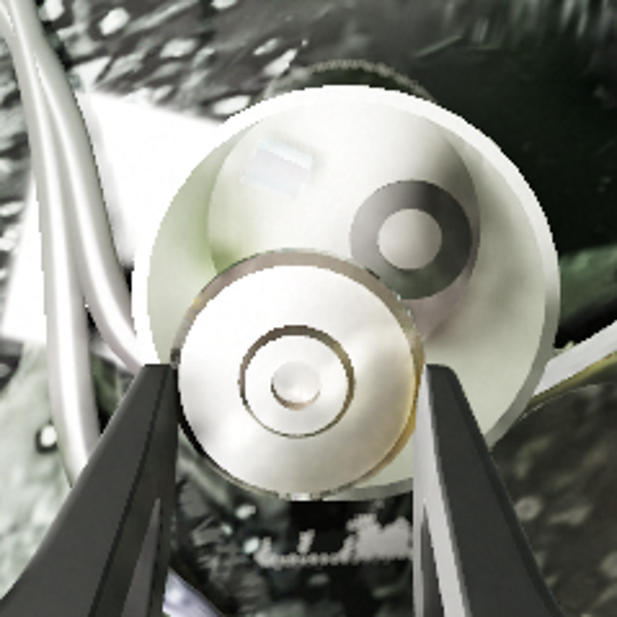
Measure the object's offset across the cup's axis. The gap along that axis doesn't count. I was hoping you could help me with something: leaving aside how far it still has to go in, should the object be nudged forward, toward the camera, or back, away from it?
forward
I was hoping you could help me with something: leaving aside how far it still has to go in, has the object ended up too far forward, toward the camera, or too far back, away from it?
back
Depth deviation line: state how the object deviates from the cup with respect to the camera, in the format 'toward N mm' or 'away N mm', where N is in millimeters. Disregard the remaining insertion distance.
away 4.1 mm
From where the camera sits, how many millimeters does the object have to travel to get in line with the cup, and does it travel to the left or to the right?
5.4 mm, to the right
